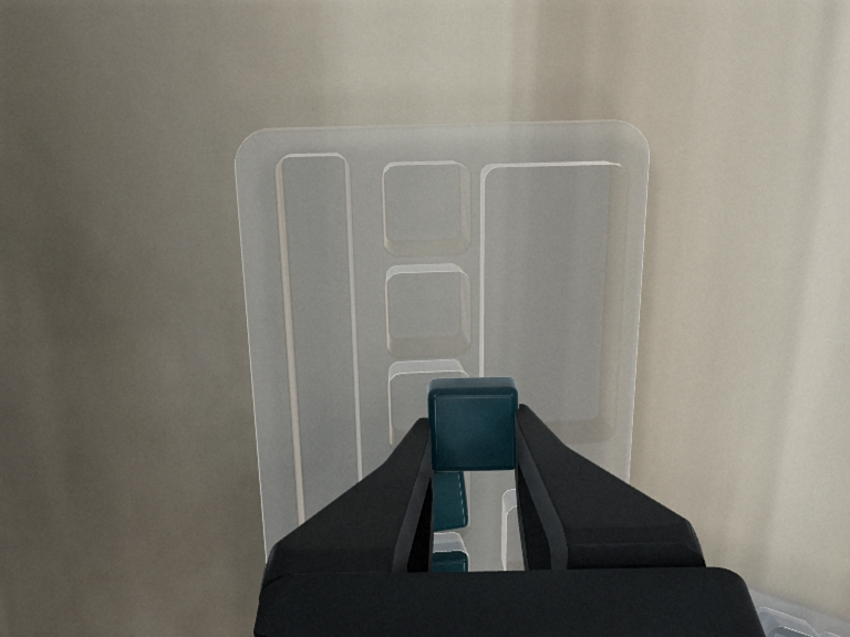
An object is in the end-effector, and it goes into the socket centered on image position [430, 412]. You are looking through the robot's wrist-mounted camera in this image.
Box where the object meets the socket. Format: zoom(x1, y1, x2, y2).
zoom(250, 230, 570, 550)
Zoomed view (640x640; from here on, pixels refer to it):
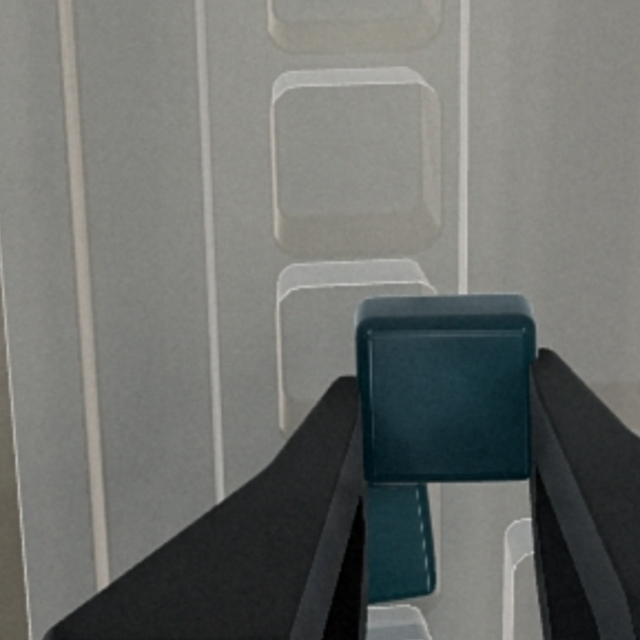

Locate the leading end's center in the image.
[444, 371]

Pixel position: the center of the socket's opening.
[360, 365]

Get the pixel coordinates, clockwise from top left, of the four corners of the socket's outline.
[275, 289], [442, 281], [441, 439], [279, 447]

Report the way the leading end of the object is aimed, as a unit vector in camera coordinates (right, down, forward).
[0.02, -0.29, 0.96]

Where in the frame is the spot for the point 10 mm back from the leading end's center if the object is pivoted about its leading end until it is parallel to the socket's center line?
[457, 408]

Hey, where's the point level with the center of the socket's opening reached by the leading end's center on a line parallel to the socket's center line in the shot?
[411, 278]

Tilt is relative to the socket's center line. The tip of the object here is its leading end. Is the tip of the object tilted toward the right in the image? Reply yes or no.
yes

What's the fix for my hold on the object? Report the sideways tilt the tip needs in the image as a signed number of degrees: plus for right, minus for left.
-6°

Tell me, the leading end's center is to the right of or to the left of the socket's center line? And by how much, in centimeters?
right, 0.99 cm

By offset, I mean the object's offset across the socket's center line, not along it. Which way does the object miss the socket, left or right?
right

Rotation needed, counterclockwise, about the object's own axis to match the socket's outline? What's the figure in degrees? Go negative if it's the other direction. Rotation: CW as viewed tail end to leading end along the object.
-1

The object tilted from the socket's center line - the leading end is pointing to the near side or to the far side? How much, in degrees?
far side, 3°

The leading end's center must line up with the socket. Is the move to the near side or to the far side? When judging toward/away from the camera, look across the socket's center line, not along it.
far side

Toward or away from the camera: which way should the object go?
Away from the camera
